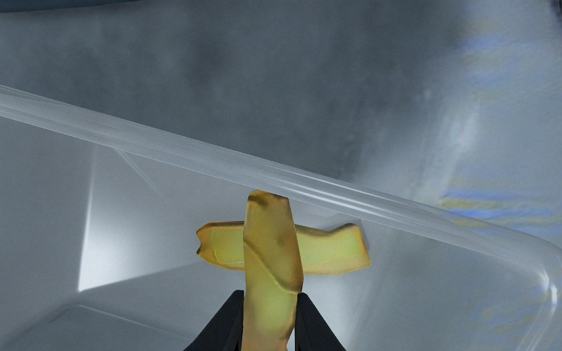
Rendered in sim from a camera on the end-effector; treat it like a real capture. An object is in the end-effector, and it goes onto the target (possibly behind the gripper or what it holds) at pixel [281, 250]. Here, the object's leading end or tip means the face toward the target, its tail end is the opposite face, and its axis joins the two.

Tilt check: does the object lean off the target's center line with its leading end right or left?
left
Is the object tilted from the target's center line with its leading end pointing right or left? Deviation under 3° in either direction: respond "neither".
left
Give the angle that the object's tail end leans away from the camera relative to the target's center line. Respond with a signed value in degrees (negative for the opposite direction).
5.7
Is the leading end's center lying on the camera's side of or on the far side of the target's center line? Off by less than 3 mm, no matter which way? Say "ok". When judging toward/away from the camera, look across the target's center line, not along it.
ok
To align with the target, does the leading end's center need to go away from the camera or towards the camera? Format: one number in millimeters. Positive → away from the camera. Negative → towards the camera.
-1.9
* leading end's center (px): [270, 297]
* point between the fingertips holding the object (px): [270, 306]
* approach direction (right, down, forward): [0.10, -0.24, 0.97]
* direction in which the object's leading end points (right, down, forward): [-0.01, -0.35, 0.94]
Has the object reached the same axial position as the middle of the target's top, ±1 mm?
no
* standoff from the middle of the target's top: 30.3 mm
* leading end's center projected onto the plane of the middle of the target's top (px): [279, 253]
